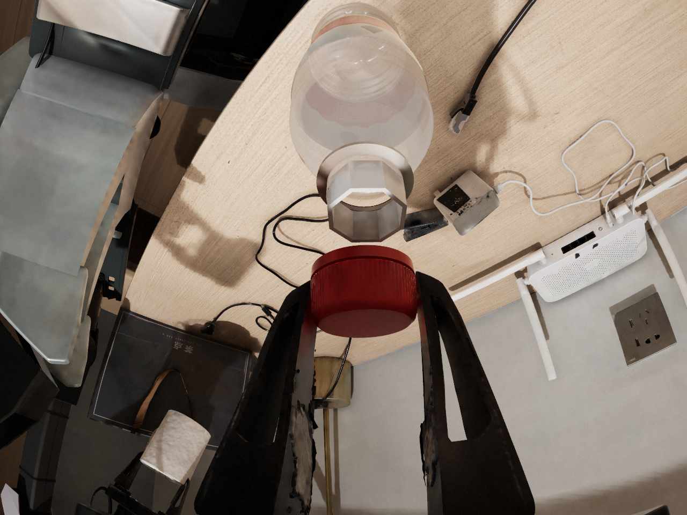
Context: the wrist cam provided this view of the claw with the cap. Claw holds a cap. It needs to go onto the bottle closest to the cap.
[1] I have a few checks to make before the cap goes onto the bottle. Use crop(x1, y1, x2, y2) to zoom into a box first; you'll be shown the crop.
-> crop(210, 150, 460, 400)
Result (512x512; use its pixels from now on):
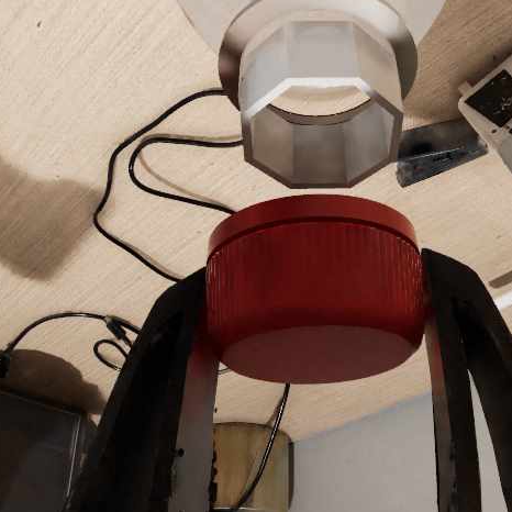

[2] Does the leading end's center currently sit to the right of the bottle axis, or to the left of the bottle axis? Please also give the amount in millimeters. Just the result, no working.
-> left, 2.1 mm

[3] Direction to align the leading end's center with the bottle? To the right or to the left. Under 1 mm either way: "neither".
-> right

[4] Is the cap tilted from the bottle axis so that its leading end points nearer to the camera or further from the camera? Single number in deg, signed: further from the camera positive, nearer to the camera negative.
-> -8

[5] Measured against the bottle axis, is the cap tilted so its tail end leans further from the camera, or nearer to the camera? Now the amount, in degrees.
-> further, 8 deg

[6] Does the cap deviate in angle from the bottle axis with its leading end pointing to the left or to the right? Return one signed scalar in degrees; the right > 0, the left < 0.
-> -1

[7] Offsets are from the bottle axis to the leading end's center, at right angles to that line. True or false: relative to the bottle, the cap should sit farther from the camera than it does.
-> False

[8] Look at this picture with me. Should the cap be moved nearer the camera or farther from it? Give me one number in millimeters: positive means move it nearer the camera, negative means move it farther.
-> +8.5 mm
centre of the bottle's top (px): [322, 138]
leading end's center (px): [312, 248]
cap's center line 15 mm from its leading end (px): [316, 345]
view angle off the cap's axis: 63 deg
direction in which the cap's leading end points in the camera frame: [-0.02, -0.87, 0.49]
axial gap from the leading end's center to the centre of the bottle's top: 14.0 mm
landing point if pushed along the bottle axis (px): [310, 175]
